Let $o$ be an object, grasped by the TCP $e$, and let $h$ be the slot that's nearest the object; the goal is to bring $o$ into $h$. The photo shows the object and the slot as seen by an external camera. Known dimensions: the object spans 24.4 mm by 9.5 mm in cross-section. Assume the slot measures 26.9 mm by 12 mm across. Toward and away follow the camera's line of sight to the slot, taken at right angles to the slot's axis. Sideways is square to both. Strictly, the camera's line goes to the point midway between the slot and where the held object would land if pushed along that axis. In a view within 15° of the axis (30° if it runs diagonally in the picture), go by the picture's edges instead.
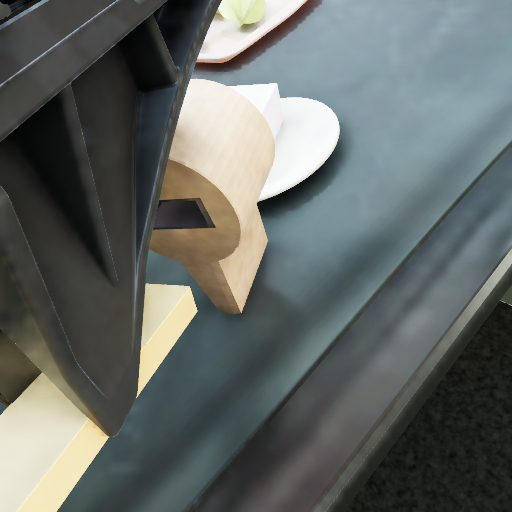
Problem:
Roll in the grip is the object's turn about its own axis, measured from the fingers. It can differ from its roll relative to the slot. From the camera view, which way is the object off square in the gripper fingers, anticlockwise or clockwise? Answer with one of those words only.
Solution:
clockwise

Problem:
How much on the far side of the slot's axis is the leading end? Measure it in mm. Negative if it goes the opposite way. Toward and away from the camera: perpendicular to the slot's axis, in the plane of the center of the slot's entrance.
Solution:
3.9

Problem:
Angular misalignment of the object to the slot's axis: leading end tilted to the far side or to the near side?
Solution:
Far side

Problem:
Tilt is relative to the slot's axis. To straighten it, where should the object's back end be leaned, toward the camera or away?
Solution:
It should be leaned away from the camera.

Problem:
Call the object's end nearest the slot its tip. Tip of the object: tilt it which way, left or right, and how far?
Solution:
10° to the left

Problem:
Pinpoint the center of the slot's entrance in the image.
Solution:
(169, 214)

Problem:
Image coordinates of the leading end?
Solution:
(162, 295)

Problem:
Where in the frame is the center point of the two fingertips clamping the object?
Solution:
(80, 406)

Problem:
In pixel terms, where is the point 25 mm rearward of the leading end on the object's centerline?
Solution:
(118, 348)

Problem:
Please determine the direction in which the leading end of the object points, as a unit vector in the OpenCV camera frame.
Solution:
[0.34, -0.53, 0.77]

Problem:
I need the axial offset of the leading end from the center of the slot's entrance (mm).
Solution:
27.6

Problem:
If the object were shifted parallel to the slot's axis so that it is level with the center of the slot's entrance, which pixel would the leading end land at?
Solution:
(193, 234)
